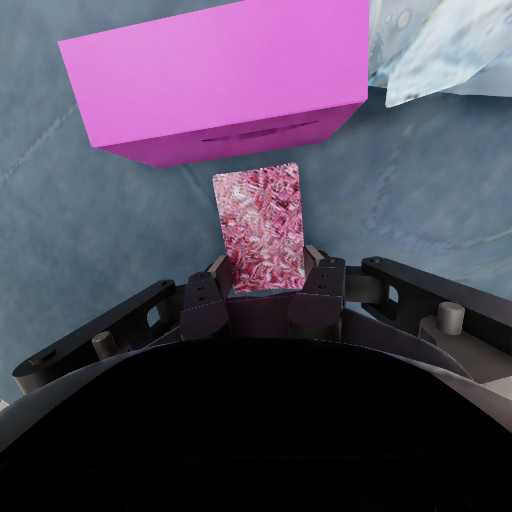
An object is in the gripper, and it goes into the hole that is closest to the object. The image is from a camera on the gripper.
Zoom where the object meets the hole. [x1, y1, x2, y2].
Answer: [110, 80, 370, 340]
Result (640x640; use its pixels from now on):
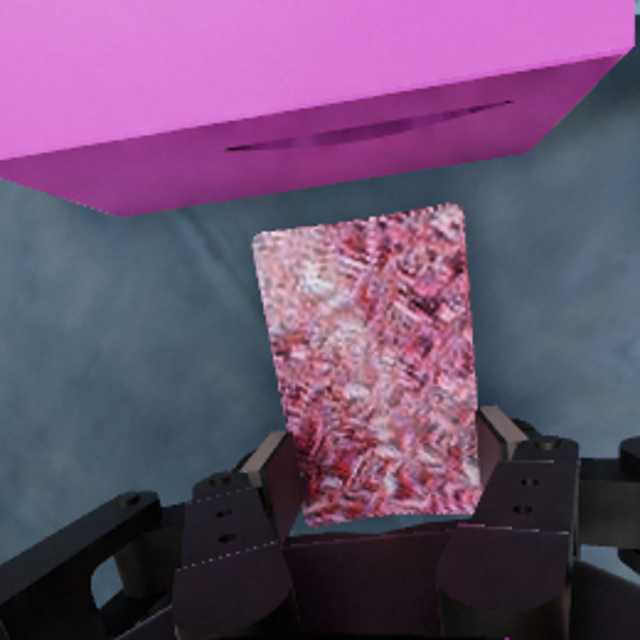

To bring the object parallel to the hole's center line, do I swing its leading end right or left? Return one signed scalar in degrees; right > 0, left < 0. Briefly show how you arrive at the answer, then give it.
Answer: Leading end at (354, 218)
50 mm back along its center line: (378, 401)
If it were straight, that would be at (377, 402)
The difference has a component of 1.6 px right
At about 3.41 px/mm, that's 1.6 / 3.41 = 0.5 mm
Its rear end leans asin(0.5 / 50) = 1° that way, so its leading end points left
Answer: 1

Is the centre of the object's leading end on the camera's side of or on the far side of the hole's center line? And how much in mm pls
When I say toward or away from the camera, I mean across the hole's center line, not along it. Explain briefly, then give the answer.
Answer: Leading end at (354, 218), hole at (362, 133)
Gap along the axis ≈ 10.9 mm
Pushed straight in, it lands at (348, 173)
Its miss has a component of 36.7 px away from the camera
Scale that way ≈ 1.33 px/mm
Offset = 36.7 / 1.33 = 27.6 mm
Answer: far side, 27.6 mm

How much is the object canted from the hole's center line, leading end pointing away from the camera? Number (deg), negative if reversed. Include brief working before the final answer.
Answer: If it were straight, the object would be seen about 81° from end-on
It's seen about 82° from end-on
Its rear end leans 82 - 81 = 1° away from the camera, so its leading end points towards the camera
Answer: -1
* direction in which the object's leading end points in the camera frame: [-0.14, -0.95, -0.28]
